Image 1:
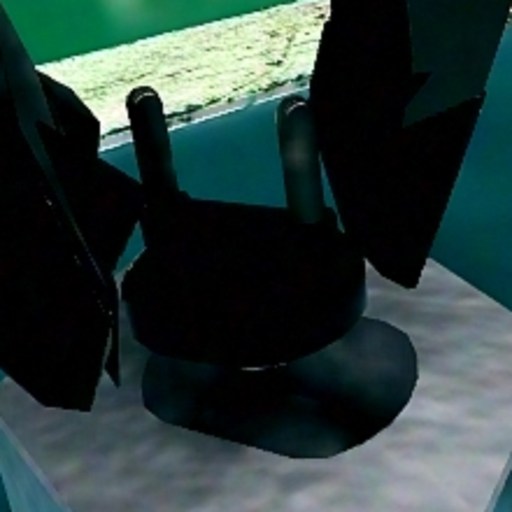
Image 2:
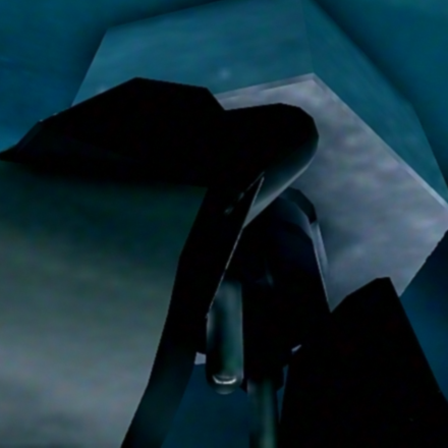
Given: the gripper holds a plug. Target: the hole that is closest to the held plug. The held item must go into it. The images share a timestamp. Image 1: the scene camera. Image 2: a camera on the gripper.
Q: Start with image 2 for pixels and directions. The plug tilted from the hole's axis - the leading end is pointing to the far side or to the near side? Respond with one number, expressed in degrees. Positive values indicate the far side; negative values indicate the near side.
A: 7

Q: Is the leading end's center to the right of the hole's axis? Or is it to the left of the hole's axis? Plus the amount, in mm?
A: right, 0.3 mm

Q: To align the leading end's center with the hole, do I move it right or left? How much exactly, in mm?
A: left, 0.3 mm

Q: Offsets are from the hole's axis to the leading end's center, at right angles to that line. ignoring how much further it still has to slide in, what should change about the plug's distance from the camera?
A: make it farther

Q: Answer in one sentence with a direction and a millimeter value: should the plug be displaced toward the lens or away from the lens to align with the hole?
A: It should be displaced 4.8 mm away from the lens.
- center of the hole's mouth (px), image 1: (281, 368)
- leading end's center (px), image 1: (250, 312)
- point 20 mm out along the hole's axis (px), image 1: (270, 229)
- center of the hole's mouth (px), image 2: (241, 254)
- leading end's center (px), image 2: (242, 264)
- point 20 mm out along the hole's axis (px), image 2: (239, 363)
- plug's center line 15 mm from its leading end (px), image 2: (244, 344)
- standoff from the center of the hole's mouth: 6.3 mm
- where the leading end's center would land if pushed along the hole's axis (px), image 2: (243, 234)
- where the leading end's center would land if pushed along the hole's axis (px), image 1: (254, 353)

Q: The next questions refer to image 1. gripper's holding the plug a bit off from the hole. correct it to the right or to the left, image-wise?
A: to the right

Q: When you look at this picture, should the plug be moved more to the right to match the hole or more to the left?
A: right
